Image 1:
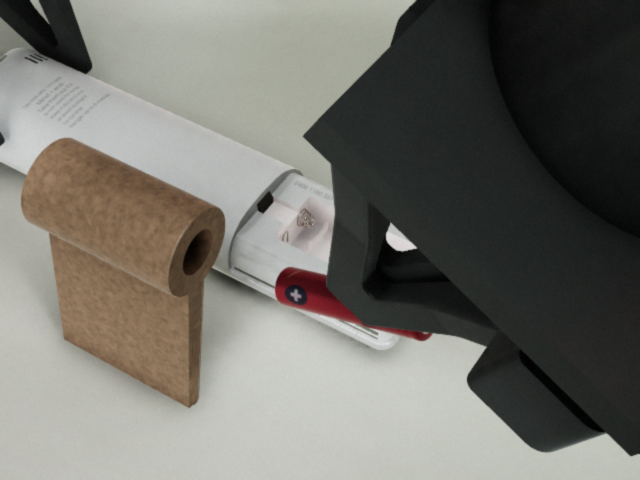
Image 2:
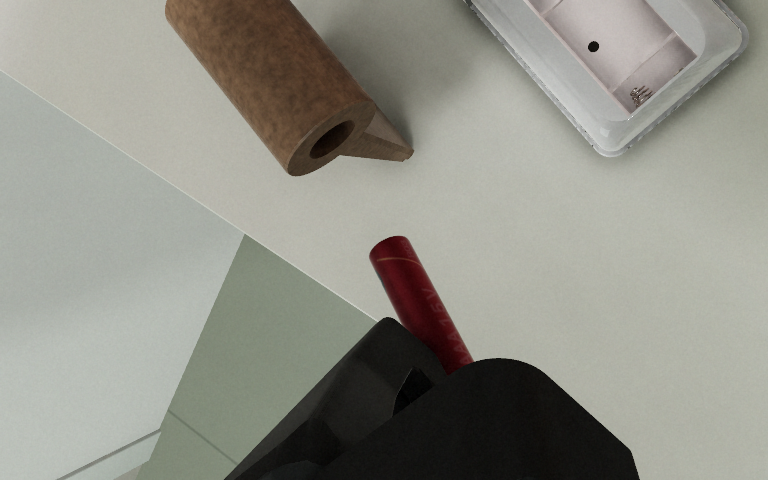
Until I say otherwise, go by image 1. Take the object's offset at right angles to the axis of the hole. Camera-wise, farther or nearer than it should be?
Nearer

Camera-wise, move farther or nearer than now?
Farther

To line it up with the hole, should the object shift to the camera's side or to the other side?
the other side

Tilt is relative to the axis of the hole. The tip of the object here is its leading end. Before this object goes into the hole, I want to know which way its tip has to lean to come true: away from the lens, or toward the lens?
Toward the lens

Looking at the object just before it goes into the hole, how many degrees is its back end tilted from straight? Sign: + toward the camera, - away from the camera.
+19°

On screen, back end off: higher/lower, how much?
Higher, 9°

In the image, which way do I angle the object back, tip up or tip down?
Tip up

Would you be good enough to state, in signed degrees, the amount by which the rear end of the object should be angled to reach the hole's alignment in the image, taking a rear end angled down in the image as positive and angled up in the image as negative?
+9°

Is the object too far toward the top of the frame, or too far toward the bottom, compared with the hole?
Too far toward the top
